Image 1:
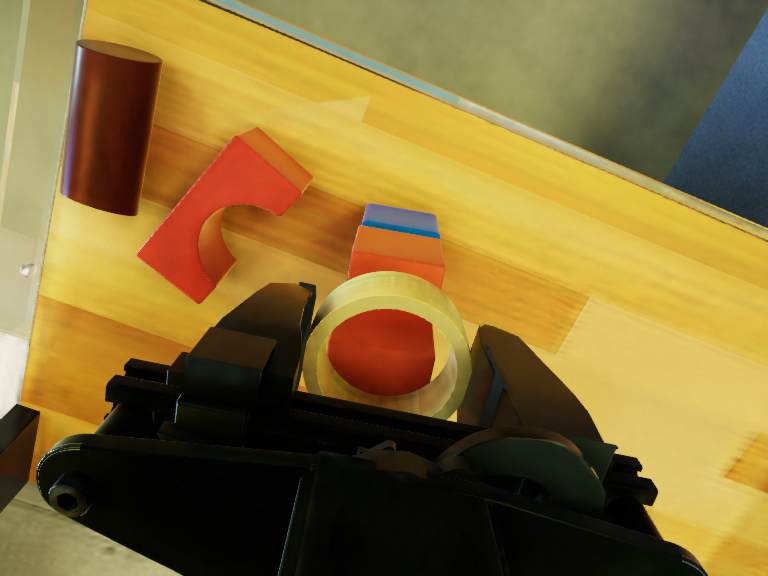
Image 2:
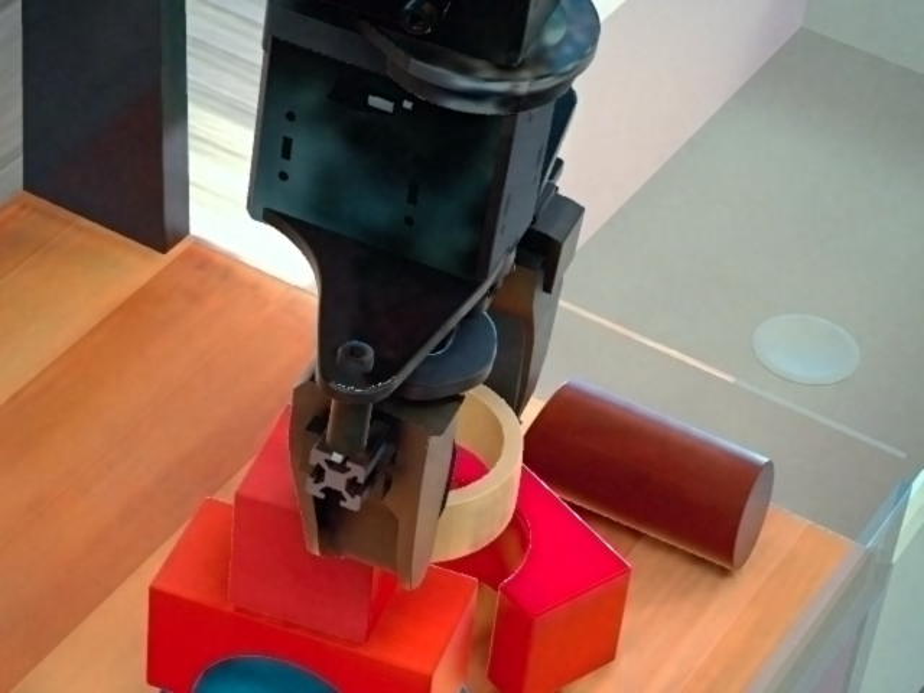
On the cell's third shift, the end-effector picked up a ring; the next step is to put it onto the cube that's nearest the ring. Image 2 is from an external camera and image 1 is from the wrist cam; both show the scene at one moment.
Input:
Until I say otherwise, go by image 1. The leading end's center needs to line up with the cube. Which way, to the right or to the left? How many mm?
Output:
left, 2.7 mm

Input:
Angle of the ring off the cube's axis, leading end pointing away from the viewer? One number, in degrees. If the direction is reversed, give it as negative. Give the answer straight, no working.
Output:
-1

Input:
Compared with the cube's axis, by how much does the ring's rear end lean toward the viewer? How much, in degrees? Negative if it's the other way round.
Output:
-1

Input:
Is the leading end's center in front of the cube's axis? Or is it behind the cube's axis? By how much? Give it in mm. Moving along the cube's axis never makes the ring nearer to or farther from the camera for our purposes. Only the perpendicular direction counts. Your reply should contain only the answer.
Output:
in front, 17.0 mm

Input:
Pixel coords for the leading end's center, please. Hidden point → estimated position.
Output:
(387, 342)

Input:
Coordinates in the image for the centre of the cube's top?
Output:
(374, 395)

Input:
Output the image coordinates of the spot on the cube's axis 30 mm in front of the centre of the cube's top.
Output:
(369, 468)

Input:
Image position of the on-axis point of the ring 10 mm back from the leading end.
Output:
(387, 361)

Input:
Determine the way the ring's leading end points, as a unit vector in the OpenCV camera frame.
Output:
[0.03, -0.39, 0.92]

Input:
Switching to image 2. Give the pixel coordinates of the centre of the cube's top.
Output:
(329, 465)

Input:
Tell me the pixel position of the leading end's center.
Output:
(411, 490)

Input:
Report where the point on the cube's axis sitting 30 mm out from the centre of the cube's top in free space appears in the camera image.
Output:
(340, 348)

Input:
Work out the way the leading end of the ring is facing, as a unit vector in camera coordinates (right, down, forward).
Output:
[-0.09, 0.77, 0.64]

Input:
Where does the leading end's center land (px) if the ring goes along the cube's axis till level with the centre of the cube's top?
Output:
(411, 492)

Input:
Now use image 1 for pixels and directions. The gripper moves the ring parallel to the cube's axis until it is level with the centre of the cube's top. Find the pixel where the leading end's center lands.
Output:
(387, 341)
